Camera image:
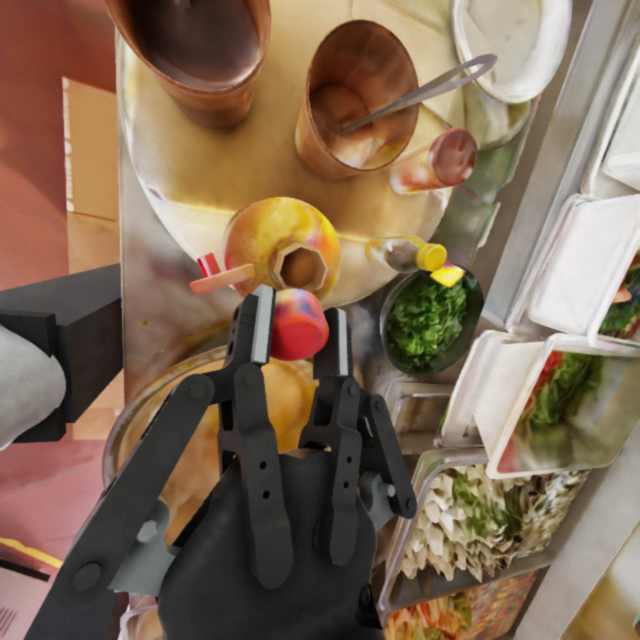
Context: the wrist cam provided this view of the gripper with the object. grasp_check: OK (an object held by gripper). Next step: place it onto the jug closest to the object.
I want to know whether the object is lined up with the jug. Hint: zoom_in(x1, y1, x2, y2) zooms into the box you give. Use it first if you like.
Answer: zoom_in(180, 210, 370, 400)
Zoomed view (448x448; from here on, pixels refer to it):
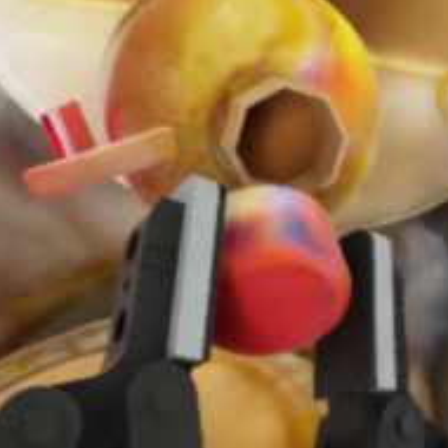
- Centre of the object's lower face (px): [258, 242]
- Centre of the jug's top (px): [290, 144]
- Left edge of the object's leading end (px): [181, 248]
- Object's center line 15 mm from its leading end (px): [269, 287]
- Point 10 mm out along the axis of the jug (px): [300, 150]
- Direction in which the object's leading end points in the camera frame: [-0.24, -0.69, 0.68]
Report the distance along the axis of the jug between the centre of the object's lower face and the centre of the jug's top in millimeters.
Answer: Unclear from nearly end-on: roughly 0 to 12 mm. A look from the side would settle it.
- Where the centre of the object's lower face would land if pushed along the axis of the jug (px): [252, 232]
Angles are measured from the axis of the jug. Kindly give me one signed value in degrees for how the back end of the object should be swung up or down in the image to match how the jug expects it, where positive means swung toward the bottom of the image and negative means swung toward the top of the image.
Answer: -26°
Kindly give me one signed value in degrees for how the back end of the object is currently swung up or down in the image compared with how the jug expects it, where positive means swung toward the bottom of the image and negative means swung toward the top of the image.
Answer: +26°
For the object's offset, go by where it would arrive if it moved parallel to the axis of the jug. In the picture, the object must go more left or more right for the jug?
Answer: More right
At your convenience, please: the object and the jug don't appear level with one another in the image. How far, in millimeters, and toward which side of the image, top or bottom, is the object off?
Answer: Toward the bottom, 21.6 mm
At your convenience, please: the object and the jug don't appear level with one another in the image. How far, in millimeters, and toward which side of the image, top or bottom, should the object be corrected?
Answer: Toward the top, 21.6 mm
